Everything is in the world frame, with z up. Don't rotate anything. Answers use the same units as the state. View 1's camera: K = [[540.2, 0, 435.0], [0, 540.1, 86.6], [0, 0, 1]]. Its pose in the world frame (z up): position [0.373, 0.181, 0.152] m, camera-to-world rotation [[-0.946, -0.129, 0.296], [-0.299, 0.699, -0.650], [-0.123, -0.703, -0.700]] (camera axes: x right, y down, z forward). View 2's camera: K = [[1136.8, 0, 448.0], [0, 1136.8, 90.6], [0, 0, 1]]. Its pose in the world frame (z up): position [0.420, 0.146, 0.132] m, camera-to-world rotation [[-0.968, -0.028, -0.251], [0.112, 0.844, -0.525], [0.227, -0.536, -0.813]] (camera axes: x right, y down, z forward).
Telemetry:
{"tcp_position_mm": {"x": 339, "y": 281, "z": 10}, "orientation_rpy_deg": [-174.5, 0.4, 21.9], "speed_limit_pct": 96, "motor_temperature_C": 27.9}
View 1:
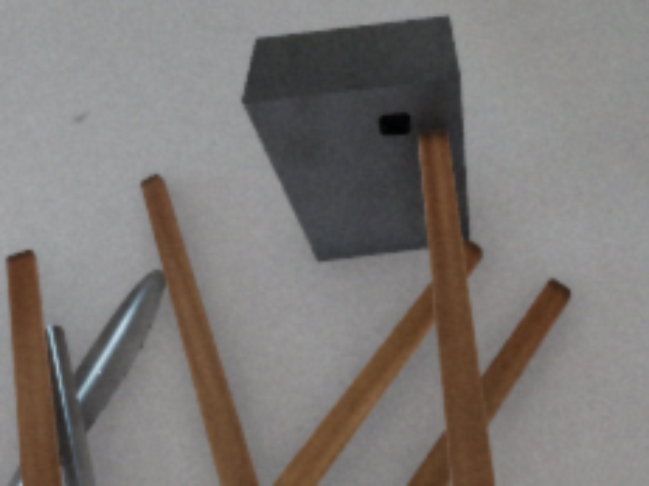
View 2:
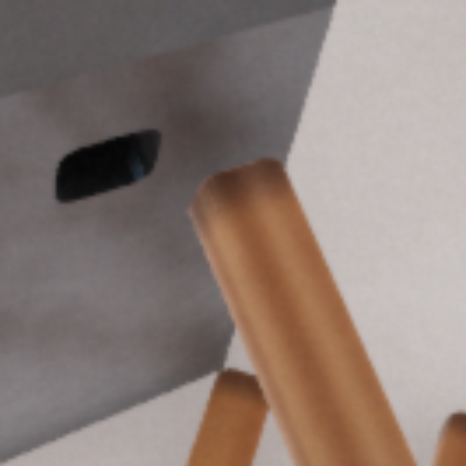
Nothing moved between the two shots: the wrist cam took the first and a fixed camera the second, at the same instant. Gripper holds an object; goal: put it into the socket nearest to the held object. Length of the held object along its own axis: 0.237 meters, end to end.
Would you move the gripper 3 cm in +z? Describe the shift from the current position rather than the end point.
{"x": 0, "y": 0, "z": 30}
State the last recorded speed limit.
96%
